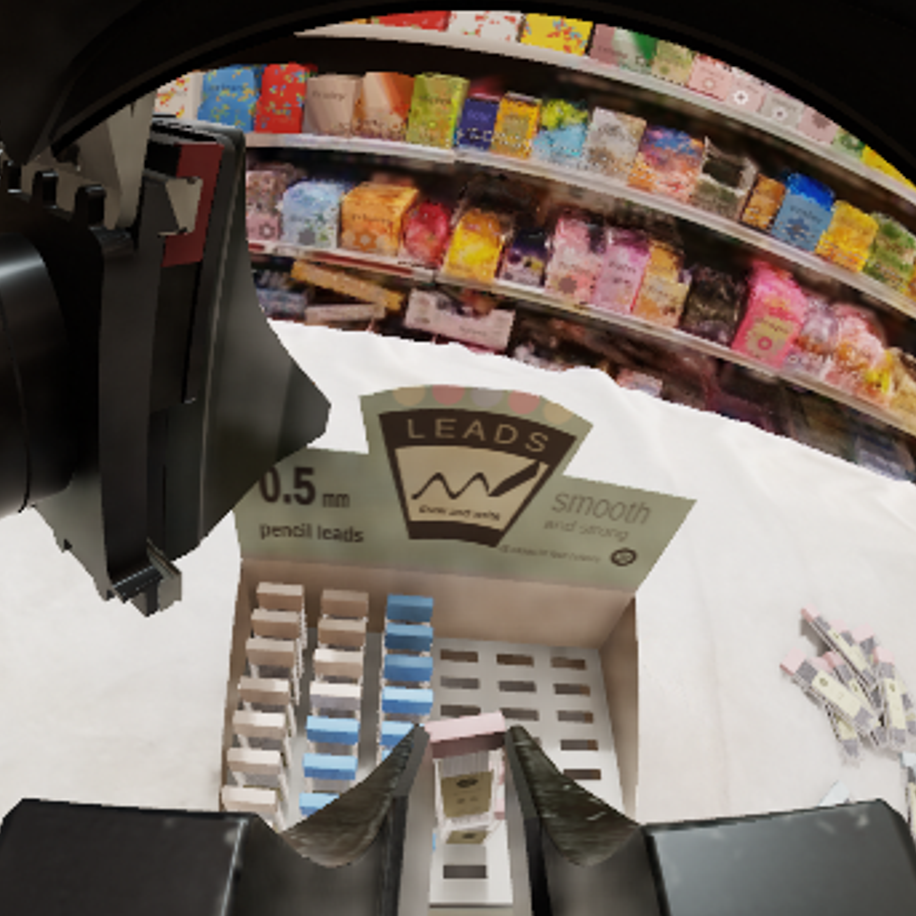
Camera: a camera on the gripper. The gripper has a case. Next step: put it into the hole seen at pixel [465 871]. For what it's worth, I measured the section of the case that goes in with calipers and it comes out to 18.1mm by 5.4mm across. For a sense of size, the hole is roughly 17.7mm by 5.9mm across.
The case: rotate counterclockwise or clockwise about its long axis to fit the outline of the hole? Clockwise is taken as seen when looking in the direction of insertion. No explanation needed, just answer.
clockwise
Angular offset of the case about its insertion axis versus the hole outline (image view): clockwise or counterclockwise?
counterclockwise
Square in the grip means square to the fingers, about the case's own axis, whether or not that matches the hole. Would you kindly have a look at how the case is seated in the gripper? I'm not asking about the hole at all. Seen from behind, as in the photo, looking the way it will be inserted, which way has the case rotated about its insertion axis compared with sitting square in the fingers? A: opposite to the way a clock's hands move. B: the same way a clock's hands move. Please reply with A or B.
A
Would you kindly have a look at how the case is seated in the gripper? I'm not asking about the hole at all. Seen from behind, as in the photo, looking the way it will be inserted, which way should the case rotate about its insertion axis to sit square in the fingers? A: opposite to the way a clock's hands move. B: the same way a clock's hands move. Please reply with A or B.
B
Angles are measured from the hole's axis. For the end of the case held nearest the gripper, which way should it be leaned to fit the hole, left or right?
right
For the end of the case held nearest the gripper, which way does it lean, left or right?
left
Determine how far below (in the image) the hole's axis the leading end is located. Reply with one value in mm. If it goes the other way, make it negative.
-8.0
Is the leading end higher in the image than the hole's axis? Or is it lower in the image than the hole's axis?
higher
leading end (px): x=466, y=821
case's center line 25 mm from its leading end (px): x=465, y=796
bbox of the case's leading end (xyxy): [437, 809, 494, 833]
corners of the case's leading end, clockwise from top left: x=437, y=818, x=491, y=809, x=494, y=824, x=440, y=833
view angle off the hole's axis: 16°
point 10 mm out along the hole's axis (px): x=469, y=865
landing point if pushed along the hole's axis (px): x=448, y=850
